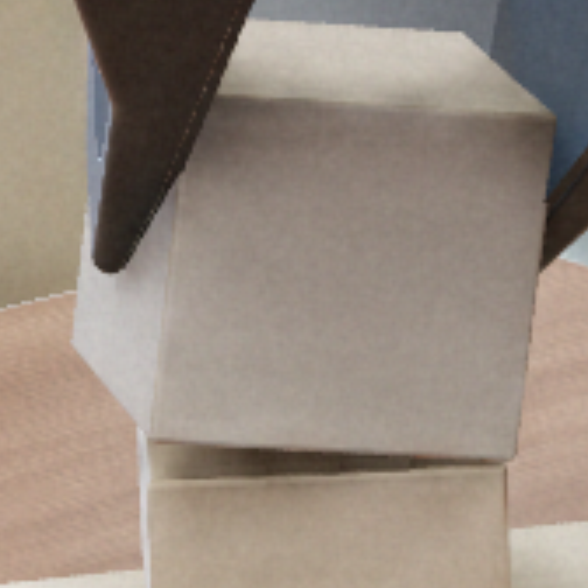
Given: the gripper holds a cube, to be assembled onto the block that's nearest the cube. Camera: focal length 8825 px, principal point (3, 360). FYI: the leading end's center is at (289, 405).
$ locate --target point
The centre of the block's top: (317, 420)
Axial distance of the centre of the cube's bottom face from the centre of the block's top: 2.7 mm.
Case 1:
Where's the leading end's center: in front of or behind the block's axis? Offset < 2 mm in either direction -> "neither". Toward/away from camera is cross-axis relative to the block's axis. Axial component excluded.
In front

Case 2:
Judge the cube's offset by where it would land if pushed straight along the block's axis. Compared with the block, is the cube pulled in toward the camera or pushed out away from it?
Pulled in

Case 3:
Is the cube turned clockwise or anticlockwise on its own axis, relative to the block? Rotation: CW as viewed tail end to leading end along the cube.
Anticlockwise

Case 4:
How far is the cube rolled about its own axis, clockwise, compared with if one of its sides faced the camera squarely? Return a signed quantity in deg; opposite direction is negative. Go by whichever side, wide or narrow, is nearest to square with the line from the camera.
-16

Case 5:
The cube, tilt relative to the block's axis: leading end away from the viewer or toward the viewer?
Toward

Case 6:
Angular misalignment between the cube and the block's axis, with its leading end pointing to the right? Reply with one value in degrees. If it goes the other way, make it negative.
-9

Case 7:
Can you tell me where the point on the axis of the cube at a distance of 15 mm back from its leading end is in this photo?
(312, 223)

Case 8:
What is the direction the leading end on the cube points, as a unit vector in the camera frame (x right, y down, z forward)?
[-0.11, 0.96, 0.25]

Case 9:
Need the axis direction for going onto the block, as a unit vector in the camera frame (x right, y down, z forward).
[0.05, 0.96, 0.28]

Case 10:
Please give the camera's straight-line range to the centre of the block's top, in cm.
71.1 cm

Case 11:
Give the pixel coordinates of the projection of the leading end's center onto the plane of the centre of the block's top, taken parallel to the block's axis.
(291, 437)

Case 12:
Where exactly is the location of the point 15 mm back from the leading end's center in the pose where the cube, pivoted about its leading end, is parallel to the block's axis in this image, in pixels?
(283, 224)
